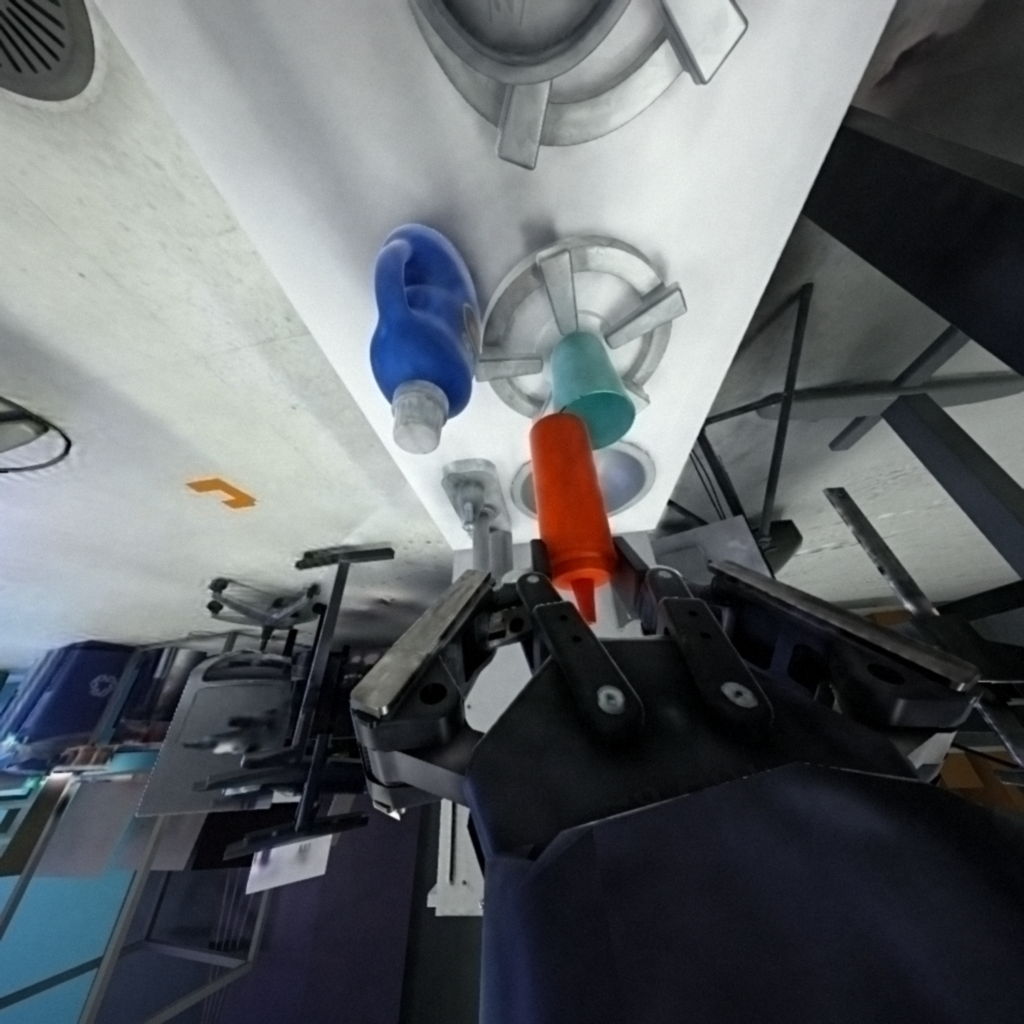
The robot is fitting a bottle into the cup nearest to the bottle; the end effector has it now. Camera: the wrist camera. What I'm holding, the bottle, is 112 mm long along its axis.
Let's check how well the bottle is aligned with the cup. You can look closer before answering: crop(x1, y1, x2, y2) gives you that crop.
crop(390, 340, 770, 720)
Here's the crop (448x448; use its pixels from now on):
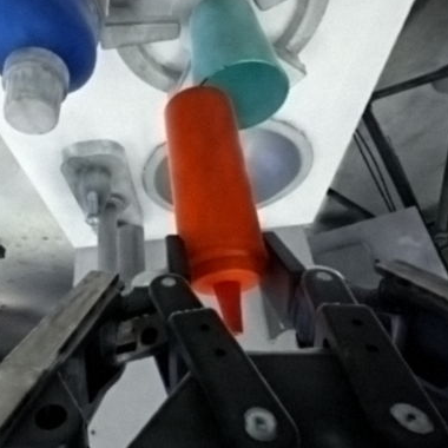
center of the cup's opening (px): [240, 99]
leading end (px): [197, 111]
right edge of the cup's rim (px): [287, 87]
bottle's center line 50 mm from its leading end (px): [211, 192]
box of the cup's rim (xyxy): [194, 61, 287, 129]
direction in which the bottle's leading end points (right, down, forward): [-0.05, -0.84, 0.54]
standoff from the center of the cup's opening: 5 mm
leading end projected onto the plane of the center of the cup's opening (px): [196, 104]
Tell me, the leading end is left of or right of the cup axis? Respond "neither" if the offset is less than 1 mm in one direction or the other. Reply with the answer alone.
left
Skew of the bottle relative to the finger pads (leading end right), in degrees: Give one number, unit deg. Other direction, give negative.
-1
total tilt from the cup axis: 1°
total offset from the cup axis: 22 mm
